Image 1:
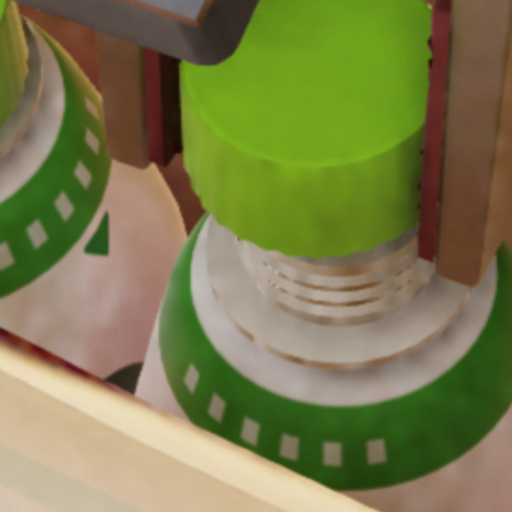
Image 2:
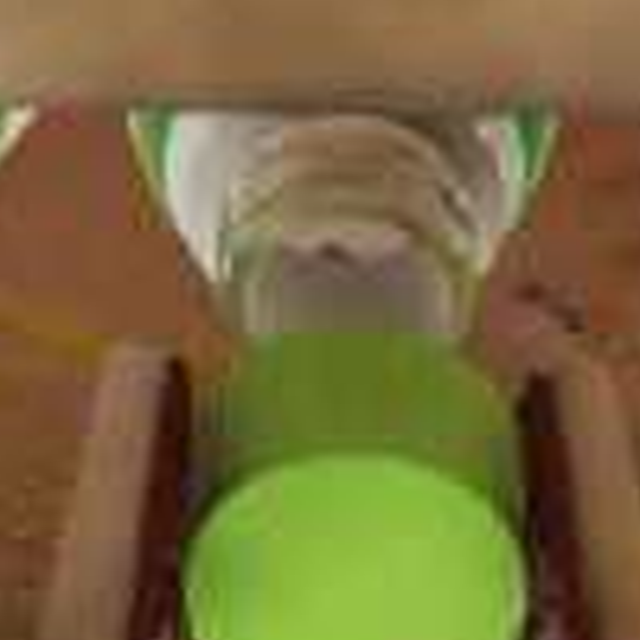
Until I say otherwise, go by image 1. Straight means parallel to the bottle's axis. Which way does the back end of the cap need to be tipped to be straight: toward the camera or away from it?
The back end needs to be tipped toward the camera.
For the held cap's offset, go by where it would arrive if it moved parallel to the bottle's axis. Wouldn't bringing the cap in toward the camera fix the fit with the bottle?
No
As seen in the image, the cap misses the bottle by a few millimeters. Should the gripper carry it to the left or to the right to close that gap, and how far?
To the right, 2 mm
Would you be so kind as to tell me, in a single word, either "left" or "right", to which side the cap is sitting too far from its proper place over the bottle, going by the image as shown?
left
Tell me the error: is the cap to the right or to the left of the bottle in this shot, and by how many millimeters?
To the left, 2 millimeters
